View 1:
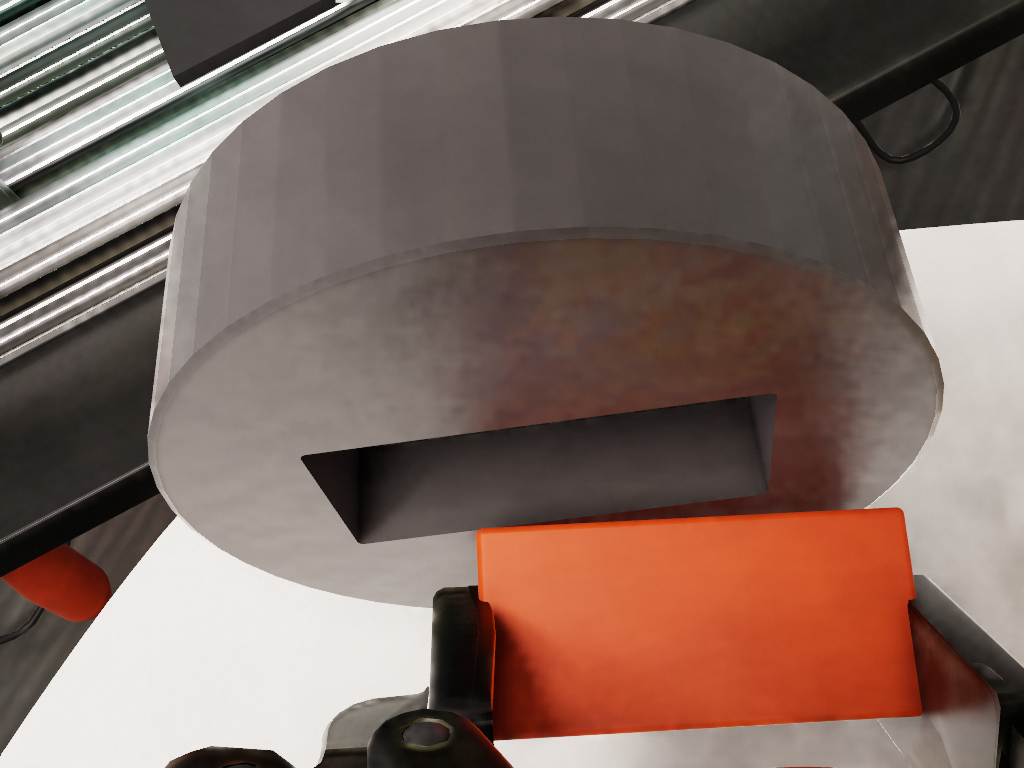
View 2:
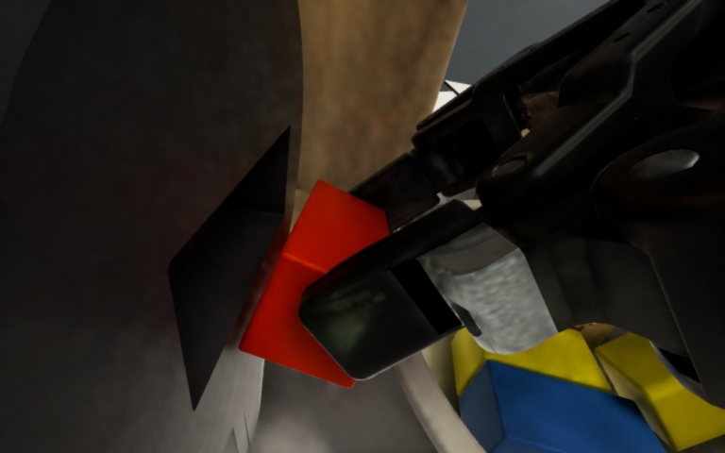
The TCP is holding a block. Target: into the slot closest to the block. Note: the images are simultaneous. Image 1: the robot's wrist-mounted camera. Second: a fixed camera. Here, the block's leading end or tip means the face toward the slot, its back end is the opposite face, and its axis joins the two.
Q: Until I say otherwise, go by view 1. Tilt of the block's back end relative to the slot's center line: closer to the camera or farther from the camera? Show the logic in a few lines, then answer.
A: If it were straight, the block would be seen about 67° from end-on
It's seen about 82° from end-on
Its back end leans 82 - 67 = 15° farther from the camera, so its leading end points closer to the camera
=> Farther
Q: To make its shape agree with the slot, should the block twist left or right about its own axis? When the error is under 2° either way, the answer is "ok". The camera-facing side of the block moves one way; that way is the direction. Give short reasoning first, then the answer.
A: Across its leading end, its midline runs from (476, 540) to (873, 520)
Matched to the slot, that would run from (478, 544) to (881, 515)
So it's rolled about 9° right
=> Left
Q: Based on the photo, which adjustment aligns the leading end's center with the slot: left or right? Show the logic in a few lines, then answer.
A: Leading end at (675, 530), slot at (547, 476)
Gap along the axis ≈ 4.1 mm
Pushed straight in, it lands at (672, 505)
Its miss has a component of 119.8 px right
Scale that way ≈ 6.93 px/mm
Offset = 119.8 / 6.93 = 17.3 mm
=> Left
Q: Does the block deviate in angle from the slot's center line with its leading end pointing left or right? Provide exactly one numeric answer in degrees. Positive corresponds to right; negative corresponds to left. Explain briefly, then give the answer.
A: Leading end at (675, 530)
20 mm back along its center line: (688, 670)
If it were straight, that would be at (696, 663)
The difference has a component of 6.3 px left
At about 7.16 px/mm, that's 6.3 / 7.16 = 0.9 mm
Its back end leans asin(0.9 / 20) = 3° that way, so its leading end points right
=> 3
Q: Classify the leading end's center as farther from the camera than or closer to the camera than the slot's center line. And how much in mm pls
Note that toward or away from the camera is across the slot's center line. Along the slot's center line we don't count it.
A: 14.4 mm farther
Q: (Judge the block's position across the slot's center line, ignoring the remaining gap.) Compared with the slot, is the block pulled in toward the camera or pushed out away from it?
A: Pushed out
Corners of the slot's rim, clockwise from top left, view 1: (298, 455), (777, 392), (768, 493), (359, 544)
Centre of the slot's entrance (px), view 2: (255, 228)
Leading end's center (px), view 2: (287, 242)
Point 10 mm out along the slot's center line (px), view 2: (301, 235)
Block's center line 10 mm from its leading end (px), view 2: (319, 256)
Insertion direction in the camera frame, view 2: [-0.98, -0.17, -0.09]
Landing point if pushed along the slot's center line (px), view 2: (273, 240)
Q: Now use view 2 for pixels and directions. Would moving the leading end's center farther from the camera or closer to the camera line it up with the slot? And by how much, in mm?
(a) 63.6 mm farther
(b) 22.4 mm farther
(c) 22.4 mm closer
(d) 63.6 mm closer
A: c
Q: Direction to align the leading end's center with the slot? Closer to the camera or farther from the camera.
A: Closer
